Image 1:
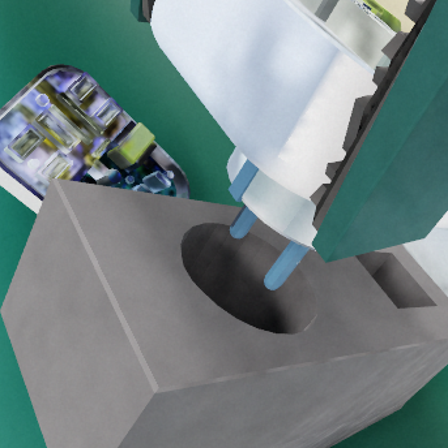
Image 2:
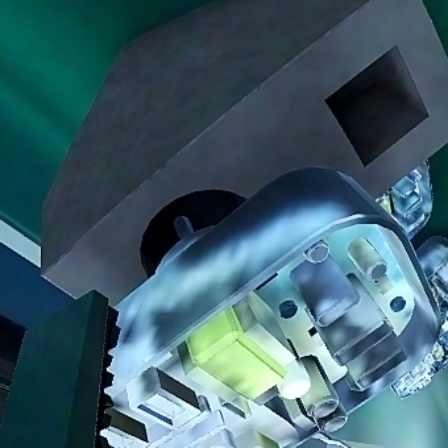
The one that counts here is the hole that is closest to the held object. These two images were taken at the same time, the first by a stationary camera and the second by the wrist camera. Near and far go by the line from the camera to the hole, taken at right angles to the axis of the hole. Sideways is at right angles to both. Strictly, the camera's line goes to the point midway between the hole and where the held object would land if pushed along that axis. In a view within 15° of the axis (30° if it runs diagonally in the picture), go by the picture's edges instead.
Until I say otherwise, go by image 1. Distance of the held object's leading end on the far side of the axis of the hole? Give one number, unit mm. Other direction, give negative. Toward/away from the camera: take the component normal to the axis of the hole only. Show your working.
Image 1: leading end at (251, 260), hole at (253, 274)
Image 2: leading end at (199, 238), hole at (204, 246)
Let g be the gap along the axis, d the offset away from image 1's camera, and s the offset to the right in image 1
s ≈ -2.6 mm
In image 1 it looks 2.7 mm out along the axis: 0.86 g + 0.51 d + 0.01 s = 2.7
In image 2 it looks -2.7 mm out along the axis: 0.62 g - 0.65 d + 0.44 s = -2.7
Solving: g = 1.1 mm, d = 3.5 mm
Answer: 3.5

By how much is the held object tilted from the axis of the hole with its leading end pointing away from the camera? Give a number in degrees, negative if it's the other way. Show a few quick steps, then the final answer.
If it were straight, the held object would be seen about 60° from end-on
It's seen about 61° from end-on
Its rear end leans 61 - 60 = 1° further from the camera, so its leading end points nearer to the camera
Answer: -1

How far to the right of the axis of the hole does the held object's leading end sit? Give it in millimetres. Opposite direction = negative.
-2.6
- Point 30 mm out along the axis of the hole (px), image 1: (318, 183)
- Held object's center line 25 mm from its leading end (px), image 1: (303, 186)
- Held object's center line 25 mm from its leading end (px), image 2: (223, 291)
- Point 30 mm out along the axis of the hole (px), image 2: (232, 312)
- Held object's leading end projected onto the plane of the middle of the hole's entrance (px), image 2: (199, 236)
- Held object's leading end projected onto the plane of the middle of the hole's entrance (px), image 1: (248, 263)
